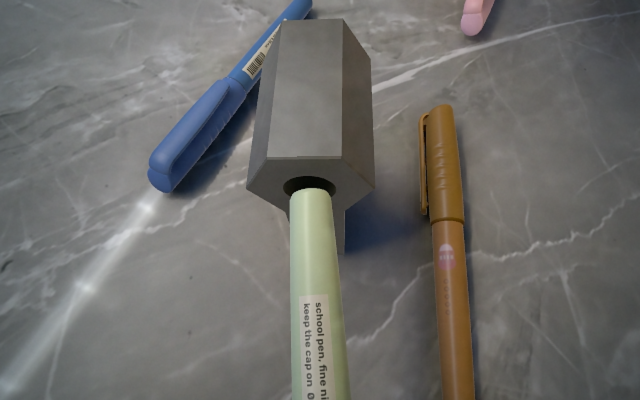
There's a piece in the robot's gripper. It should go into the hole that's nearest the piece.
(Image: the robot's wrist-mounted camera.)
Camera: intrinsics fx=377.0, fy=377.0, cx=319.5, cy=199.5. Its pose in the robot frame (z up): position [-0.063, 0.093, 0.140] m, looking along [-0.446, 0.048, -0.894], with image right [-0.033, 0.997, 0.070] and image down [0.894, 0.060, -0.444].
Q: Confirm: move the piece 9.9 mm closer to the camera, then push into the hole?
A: No. That move goes the wrong way. Swing the piece's back end 6° left and 5° closer to the camera, pivoting on its leading end. Move the piece 9.9 mm farther from the camera. Then push it straight in.
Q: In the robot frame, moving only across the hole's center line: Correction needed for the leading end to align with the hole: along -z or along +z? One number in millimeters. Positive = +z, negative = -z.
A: -9.9
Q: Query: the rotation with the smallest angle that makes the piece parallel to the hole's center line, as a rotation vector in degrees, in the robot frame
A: [0, -5, -6]
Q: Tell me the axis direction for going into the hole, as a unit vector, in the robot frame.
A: [-1.00, 0.00, 0.00]
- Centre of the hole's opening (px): [309, 189]
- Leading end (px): [310, 193]
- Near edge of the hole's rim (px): [310, 176]
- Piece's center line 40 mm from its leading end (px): [320, 378]
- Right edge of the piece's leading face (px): [329, 192]
